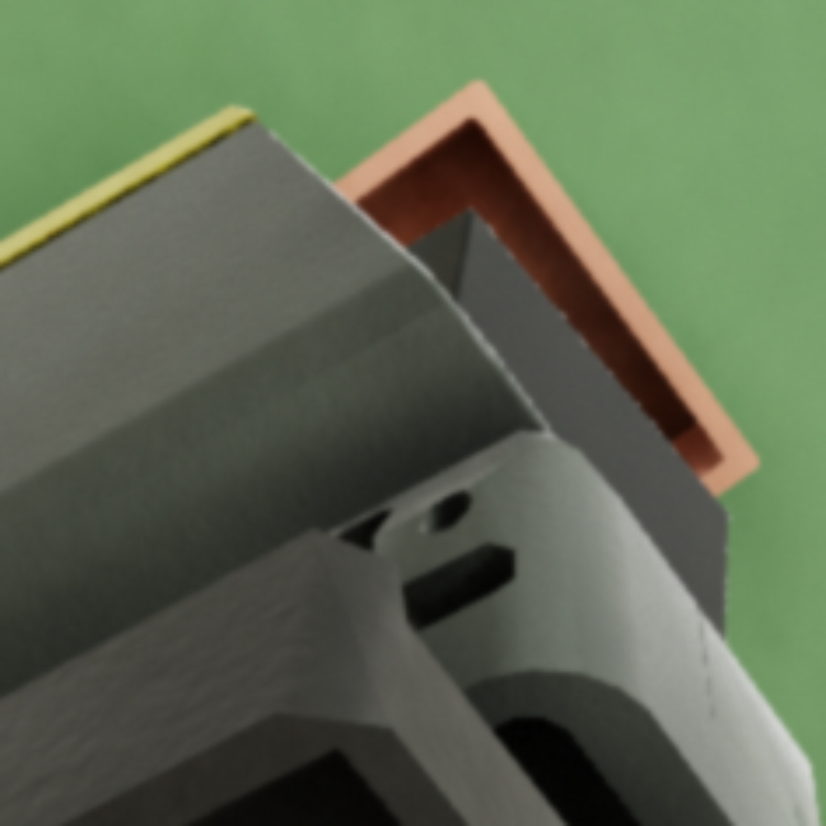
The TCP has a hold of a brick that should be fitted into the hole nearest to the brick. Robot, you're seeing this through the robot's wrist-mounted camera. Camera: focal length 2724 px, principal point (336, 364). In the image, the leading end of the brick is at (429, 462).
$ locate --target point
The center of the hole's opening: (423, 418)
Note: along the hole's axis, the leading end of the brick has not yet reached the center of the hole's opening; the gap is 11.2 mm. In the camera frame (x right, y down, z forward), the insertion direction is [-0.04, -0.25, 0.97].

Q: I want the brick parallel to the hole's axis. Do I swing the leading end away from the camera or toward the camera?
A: away
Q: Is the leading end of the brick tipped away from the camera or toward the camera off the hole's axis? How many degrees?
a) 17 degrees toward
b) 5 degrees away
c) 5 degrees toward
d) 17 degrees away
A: a
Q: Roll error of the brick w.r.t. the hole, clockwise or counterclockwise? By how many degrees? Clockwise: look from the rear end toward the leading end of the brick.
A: 1 degree counterclockwise
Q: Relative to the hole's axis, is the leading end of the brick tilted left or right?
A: right
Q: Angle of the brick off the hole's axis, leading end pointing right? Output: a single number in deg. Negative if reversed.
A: 15
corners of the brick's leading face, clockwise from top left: (130, 411), (472, 205), (731, 514), (392, 688)
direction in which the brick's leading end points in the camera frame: [0.14, -0.56, 0.82]
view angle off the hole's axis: 16 degrees
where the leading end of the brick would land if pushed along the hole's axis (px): (418, 421)
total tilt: 22 degrees
